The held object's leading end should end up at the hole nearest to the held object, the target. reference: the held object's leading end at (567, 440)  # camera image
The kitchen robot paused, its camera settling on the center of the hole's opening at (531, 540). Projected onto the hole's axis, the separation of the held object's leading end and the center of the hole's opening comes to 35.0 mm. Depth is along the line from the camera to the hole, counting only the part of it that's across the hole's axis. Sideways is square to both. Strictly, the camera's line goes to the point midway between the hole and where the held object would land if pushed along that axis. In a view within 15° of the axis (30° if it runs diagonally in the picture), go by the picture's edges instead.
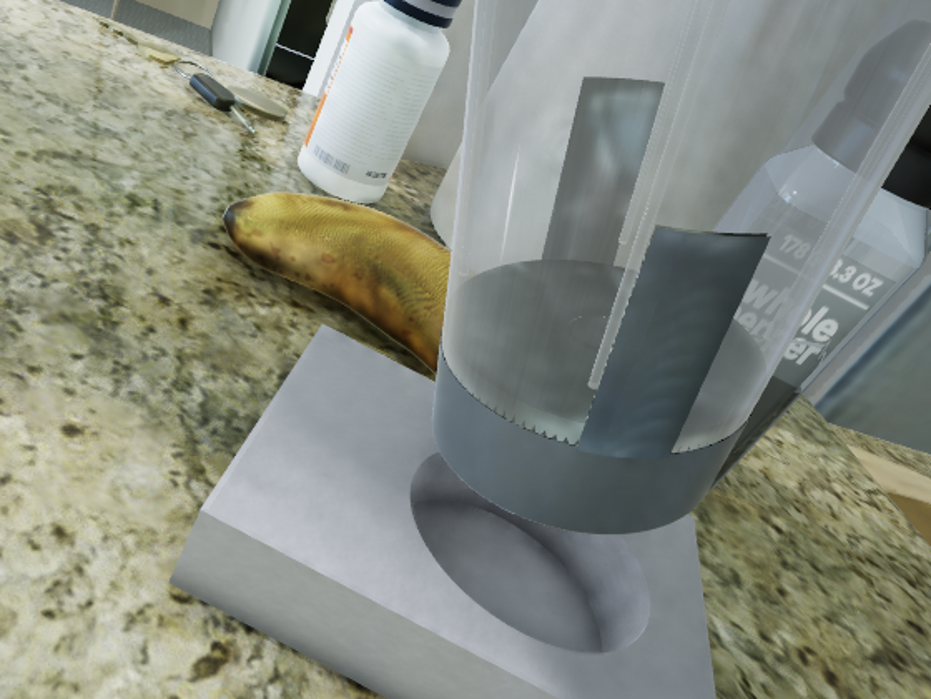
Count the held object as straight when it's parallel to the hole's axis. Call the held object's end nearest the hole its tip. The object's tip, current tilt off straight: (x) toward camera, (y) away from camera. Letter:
y
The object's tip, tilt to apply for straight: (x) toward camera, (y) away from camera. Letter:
x
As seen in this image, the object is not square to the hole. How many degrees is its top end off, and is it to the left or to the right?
15 degrees, to the left
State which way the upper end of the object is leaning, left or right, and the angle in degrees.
Left, 15 degrees
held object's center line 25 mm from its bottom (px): (592, 359)
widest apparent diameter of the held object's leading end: 286 px
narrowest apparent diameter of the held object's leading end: 164 px
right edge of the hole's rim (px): (646, 626)
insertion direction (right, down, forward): [-0.36, 0.71, 0.61]
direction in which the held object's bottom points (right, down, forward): [-0.04, 0.75, 0.66]
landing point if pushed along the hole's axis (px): (499, 529)
